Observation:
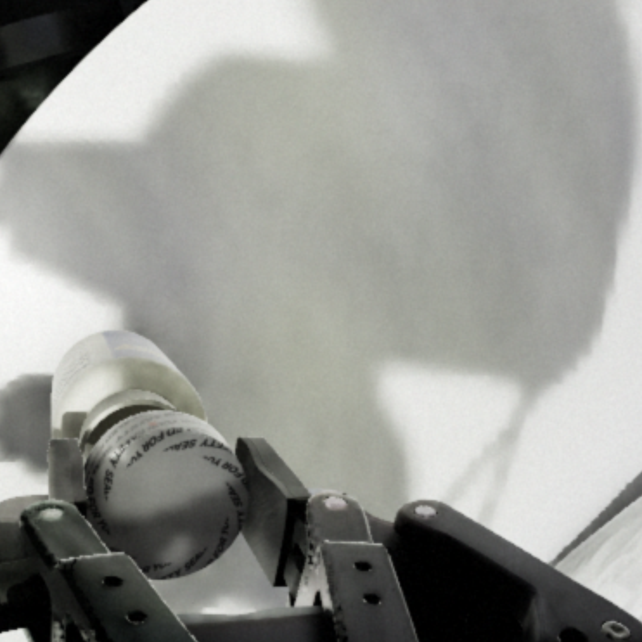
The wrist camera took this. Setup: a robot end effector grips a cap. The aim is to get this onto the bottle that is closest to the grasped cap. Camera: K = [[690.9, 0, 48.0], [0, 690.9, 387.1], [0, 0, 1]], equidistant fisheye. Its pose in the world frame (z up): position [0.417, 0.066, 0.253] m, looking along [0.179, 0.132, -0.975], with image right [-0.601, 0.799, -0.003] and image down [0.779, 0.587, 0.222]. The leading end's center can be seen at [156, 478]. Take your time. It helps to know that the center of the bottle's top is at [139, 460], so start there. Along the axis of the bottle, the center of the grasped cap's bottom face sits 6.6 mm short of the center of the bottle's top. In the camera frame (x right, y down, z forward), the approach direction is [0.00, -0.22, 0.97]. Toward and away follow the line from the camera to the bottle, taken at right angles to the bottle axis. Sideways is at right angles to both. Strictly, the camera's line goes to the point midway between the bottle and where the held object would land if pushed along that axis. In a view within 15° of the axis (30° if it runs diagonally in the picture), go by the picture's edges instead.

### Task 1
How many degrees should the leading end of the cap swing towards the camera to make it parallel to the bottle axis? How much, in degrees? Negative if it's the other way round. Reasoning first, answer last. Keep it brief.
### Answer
If it were straight, the cap would be seen about 22° from end-on
It's seen about 26° from end-on
Its rear end leans 26 - 22 = 4° farther from the camera, so its leading end points closer to the camera
Answer: -4
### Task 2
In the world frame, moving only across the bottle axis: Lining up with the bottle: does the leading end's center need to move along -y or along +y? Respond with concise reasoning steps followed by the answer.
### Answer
Move right ≈ -2.1 mm, along [-0.86, 0.50, 0.00]
Move farther from the camera ≈ -3.9 mm, along [0.50, 0.86, 0.00]
y: -2.1 × 0.5 + -3.9 × 0.86 = -4.4 mm
Answer: -y
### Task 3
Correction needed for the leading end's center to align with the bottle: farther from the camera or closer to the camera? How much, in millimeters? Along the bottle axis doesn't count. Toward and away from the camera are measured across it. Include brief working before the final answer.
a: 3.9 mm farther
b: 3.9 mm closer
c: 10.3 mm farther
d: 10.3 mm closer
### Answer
Leading end at [156, 478], bottle at [139, 460]
Gap along the axis ≈ 6.6 mm
Pushed straight on, it lands at [152, 469]
Its miss has a component of 13.7 px farther from the camera
Scale that way ≈ 3.54 px/mm
Offset = 13.7 / 3.54 = 3.9 mm
Answer: b
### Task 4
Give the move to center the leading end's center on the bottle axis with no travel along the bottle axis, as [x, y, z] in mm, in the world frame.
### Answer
[-0.1, -4.4, 0.0]
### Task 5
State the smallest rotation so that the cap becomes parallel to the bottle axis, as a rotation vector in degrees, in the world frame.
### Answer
[4, -2, 0]
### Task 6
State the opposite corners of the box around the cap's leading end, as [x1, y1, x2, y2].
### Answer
[84, 409, 225, 541]
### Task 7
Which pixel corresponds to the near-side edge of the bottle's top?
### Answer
[116, 403]
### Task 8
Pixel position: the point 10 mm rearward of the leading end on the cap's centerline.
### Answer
[162, 495]
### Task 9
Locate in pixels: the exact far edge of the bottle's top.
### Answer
[161, 513]
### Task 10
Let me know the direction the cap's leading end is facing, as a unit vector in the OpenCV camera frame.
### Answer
[-0.02, -0.29, 0.96]
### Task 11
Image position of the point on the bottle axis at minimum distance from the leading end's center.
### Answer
[143, 468]
